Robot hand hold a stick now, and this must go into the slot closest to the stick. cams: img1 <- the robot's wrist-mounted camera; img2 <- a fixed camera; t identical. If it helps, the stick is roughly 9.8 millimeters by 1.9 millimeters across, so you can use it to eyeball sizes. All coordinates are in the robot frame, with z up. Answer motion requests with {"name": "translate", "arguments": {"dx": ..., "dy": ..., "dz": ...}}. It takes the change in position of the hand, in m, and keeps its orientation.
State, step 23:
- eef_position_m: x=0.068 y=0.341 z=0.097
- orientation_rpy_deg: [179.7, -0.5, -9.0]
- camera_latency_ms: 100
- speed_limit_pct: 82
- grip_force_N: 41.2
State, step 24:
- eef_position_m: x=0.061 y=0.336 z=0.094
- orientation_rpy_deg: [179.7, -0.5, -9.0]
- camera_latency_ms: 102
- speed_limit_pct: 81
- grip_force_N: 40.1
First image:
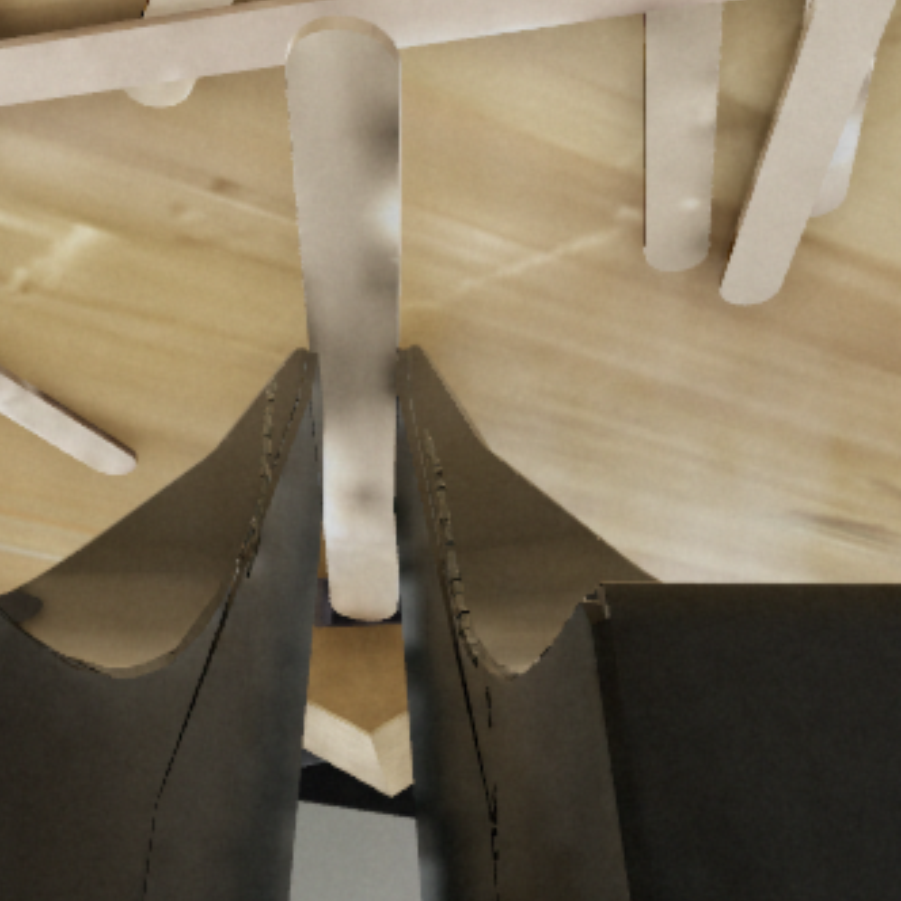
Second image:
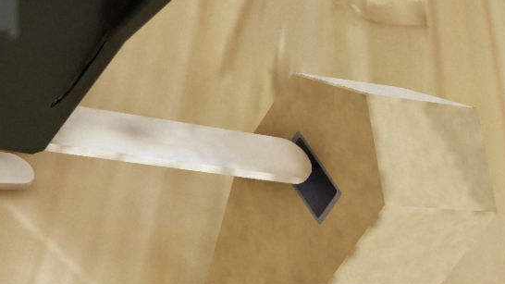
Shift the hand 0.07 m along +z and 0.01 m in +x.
{"name": "translate", "arguments": {"dx": 0.010, "dy": 0.000, "dz": 0.070}}

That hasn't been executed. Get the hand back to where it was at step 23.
{"name": "translate", "arguments": {"dx": 0.007, "dy": 0.005, "dz": 0.003}}
